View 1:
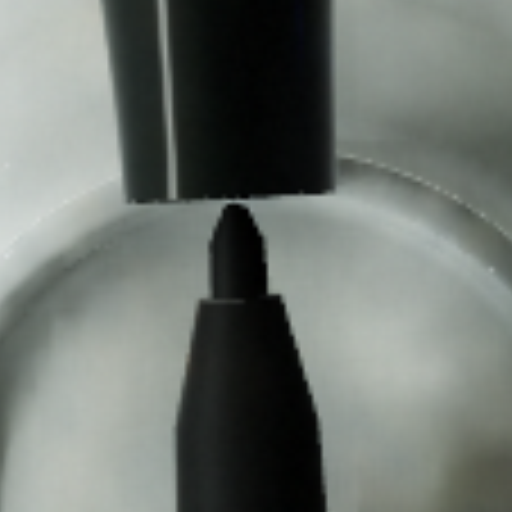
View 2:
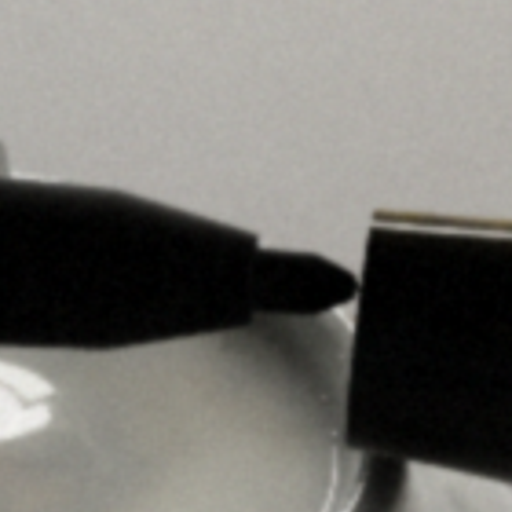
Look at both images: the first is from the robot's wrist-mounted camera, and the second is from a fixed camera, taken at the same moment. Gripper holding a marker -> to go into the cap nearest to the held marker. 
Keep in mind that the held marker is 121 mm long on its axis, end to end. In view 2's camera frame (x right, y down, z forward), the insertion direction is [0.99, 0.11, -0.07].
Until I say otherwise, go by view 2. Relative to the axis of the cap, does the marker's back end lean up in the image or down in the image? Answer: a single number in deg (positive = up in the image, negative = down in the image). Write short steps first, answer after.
Leading end at (359, 287)
20 mm back along its center line: (48, 264)
If it were straight, that would be at (48, 251)
The difference has a component of 13.4 px down in the image
At about 15.67 px/mm, that's 13.4 / 15.67 = 0.9 mm
Its back end leans asin(0.9 / 20) = 3° that way, so its leading end points up in the image
Answer: -3
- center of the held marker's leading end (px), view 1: (234, 201)
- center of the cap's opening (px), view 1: (230, 198)
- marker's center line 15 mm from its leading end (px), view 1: (245, 411)
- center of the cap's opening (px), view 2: (360, 329)
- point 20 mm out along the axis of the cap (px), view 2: (52, 292)
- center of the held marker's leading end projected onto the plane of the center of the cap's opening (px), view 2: (364, 288)
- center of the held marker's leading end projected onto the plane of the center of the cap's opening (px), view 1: (234, 197)
